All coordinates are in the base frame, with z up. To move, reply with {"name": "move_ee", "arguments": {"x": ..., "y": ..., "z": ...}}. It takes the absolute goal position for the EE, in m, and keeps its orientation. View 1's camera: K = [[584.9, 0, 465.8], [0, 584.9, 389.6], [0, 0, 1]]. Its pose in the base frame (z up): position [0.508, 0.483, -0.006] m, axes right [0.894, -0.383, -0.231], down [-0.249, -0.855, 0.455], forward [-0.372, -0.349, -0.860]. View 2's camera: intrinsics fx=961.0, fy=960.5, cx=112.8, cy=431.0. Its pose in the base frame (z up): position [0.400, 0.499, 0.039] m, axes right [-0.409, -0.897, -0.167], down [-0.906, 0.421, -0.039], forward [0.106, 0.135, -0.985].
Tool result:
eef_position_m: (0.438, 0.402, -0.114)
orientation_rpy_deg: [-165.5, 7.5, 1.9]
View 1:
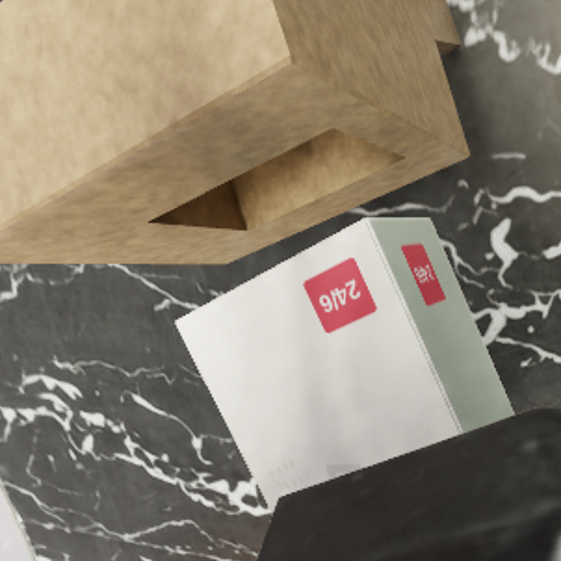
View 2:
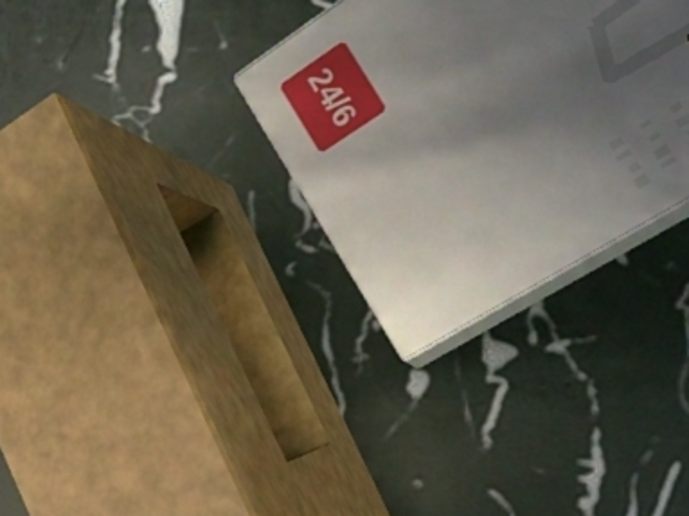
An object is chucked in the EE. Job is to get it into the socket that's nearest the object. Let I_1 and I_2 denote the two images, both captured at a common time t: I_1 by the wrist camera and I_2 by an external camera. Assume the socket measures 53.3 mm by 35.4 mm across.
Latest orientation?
[-165.5, 7.5, 1.9]

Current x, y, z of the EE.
(0.438, 0.402, -0.114)

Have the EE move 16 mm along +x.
{"name": "move_ee", "arguments": {"x": 0.454, "y": 0.402, "z": -0.114}}
